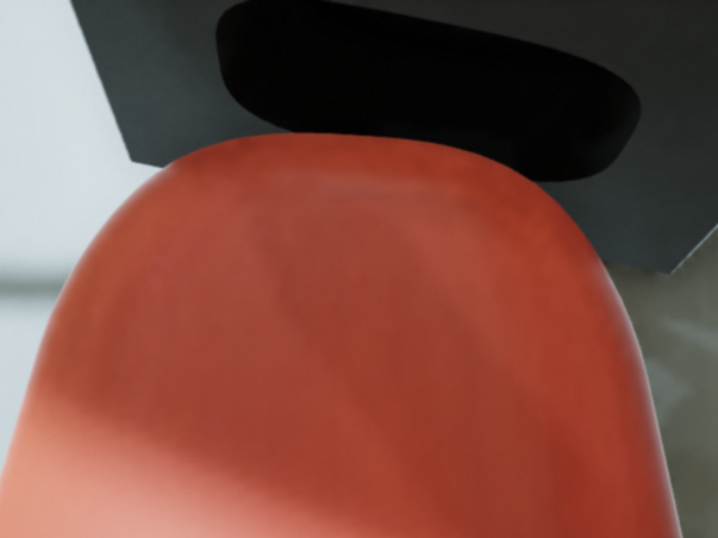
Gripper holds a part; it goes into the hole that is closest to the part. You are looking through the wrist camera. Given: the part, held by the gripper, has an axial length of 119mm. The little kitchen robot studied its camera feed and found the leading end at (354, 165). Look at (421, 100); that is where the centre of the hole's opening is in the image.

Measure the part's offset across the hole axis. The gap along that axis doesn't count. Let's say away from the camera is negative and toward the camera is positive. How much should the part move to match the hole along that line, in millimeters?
-8.1 mm
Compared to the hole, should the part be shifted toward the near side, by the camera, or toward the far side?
Toward the far side, 8.1 mm.
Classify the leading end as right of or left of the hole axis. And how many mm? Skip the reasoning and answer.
4.0 mm left
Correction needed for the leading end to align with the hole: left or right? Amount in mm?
4.0 mm right
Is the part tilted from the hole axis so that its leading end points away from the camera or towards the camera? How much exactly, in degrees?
0°
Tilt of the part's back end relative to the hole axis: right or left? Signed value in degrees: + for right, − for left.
10
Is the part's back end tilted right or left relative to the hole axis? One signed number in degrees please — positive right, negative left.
10
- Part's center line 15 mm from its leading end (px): (346, 363)
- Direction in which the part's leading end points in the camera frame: [0.02, -0.91, 0.42]
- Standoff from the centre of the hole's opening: 14.3 mm
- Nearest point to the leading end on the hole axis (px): (392, 233)
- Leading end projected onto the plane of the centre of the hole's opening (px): (391, 22)
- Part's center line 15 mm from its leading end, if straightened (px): (305, 357)
